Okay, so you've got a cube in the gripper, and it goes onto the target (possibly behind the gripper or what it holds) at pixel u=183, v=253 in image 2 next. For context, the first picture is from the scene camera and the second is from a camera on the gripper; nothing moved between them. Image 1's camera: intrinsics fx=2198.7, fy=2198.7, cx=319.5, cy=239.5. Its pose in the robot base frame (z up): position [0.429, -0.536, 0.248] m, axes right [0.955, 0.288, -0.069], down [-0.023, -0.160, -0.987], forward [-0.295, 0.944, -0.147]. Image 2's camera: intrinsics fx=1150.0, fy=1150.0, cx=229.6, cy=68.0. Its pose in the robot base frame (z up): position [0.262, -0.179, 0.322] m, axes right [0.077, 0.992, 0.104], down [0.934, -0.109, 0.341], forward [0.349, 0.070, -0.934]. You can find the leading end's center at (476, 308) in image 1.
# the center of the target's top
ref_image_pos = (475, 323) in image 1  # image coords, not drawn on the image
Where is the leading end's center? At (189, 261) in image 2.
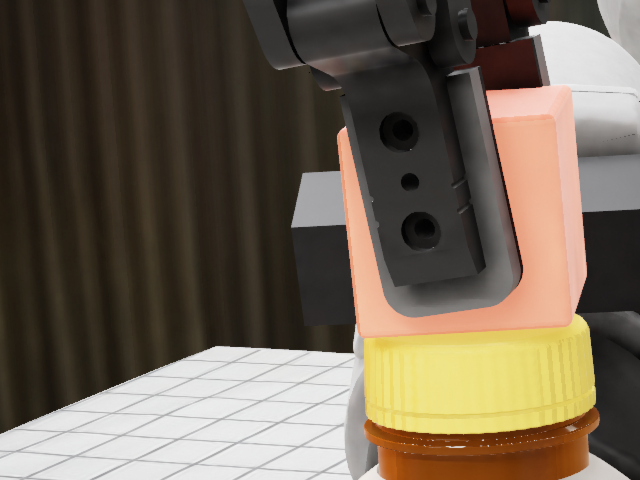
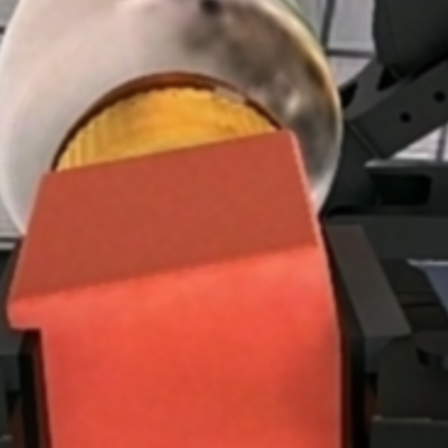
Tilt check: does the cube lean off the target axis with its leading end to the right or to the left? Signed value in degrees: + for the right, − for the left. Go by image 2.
3

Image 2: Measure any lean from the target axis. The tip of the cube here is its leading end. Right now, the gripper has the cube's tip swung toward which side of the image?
Right

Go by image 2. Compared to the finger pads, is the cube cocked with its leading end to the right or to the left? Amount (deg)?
0 degrees

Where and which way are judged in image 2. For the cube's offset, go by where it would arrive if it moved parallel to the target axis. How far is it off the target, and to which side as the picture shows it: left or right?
1 mm to the right

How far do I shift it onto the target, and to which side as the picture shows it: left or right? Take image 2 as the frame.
1 mm to the left

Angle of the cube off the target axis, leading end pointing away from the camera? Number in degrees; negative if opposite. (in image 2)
1

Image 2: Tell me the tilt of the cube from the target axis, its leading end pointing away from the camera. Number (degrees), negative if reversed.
1

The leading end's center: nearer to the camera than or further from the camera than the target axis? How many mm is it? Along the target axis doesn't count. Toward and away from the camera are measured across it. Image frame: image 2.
0 mm

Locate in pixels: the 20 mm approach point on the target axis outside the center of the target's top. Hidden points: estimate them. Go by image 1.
(468, 207)

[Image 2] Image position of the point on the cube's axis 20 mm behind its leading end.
(191, 339)

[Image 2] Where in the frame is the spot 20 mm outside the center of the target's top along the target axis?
(193, 331)

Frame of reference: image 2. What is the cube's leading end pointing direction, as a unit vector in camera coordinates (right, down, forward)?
[-0.05, -0.33, 0.94]

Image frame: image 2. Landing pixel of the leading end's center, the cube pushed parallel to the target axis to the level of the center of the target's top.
(188, 253)

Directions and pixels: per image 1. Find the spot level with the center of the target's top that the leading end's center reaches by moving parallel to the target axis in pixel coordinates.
(477, 322)
